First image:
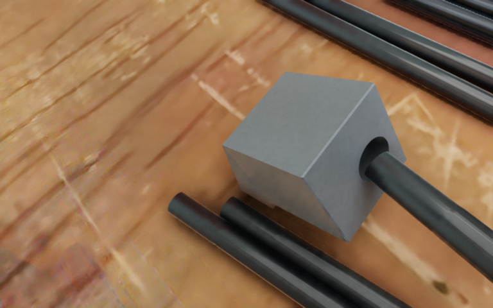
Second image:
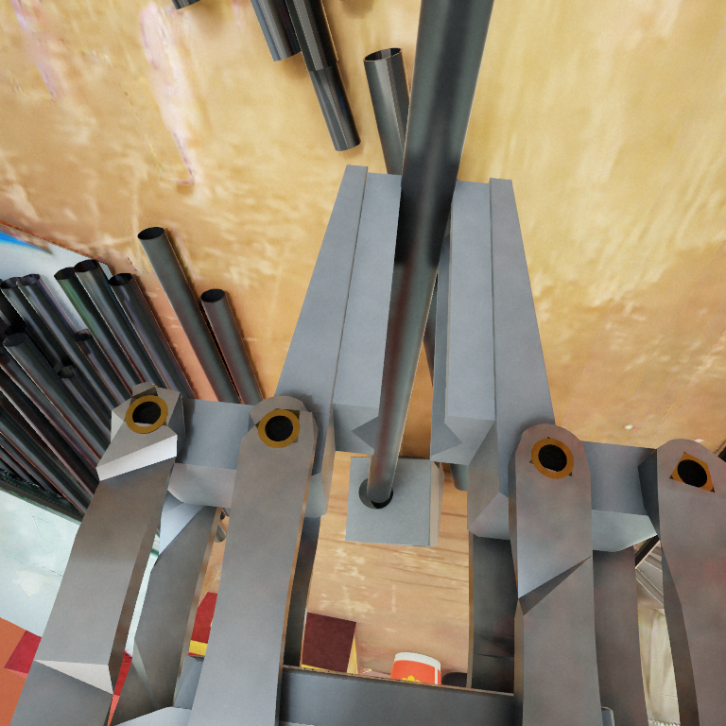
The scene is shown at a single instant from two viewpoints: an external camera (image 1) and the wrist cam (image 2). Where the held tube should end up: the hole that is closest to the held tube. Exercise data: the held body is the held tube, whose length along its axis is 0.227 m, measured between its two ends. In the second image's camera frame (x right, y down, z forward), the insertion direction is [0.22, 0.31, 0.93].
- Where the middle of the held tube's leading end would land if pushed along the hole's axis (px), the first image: [371, 162]
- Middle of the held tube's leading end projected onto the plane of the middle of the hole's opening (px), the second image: [379, 493]
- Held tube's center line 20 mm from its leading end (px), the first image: [424, 202]
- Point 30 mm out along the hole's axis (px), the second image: [362, 487]
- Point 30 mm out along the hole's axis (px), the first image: [460, 185]
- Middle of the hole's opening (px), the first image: [374, 159]
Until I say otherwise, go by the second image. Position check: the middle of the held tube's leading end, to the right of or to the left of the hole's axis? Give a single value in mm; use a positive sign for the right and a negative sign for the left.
+1.8
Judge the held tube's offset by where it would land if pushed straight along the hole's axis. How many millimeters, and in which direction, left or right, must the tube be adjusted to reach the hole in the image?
1.8 mm, left
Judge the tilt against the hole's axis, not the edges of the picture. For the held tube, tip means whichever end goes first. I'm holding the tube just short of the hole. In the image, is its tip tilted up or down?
Down
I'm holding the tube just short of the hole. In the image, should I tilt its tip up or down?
Up
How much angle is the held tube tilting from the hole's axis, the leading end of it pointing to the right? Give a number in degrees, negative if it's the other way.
-14
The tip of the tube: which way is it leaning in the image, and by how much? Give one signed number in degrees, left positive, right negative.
14°
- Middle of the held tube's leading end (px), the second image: [378, 492]
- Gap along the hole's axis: 2.2 mm
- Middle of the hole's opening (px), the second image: [375, 492]
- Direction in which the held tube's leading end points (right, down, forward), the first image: [-0.57, -0.59, 0.57]
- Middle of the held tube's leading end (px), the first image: [376, 164]
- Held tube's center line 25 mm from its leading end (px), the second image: [381, 471]
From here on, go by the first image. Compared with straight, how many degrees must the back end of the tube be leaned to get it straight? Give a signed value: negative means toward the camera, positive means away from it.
-10°
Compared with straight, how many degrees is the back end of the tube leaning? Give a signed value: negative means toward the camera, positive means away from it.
+10°
